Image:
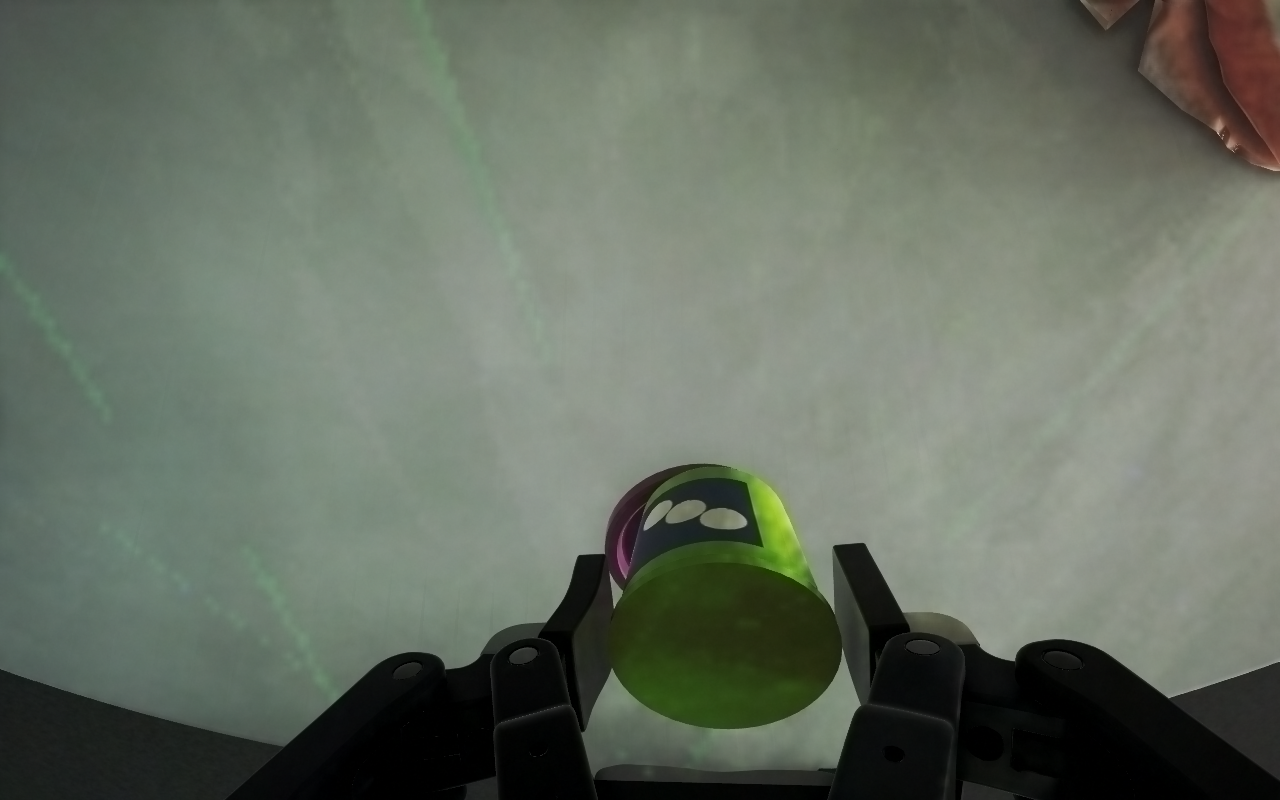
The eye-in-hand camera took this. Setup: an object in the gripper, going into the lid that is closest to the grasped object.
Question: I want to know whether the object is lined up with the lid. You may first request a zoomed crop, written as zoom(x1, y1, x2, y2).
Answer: zoom(480, 310, 900, 730)
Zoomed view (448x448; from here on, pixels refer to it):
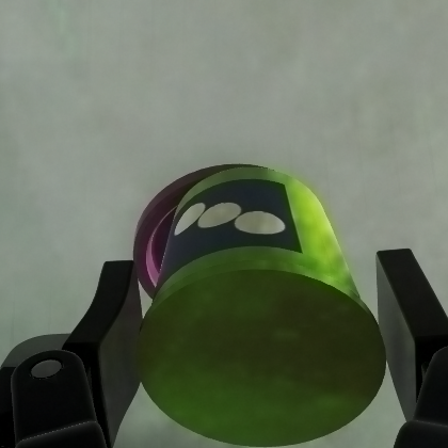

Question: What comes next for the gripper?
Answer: Swing the object's tail end 5° right and 2° farther from the camera, pivoting on its leading end. Move the object 5.5 mm left and 10.5 mm farther from the camera. Then push it straight in.
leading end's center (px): (249, 226)
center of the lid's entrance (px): (230, 256)
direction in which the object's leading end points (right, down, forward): [0.09, -0.42, 0.90]
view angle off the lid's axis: 39°
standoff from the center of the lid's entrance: 2.3 mm
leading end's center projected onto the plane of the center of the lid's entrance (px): (248, 220)
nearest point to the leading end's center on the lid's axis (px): (231, 262)
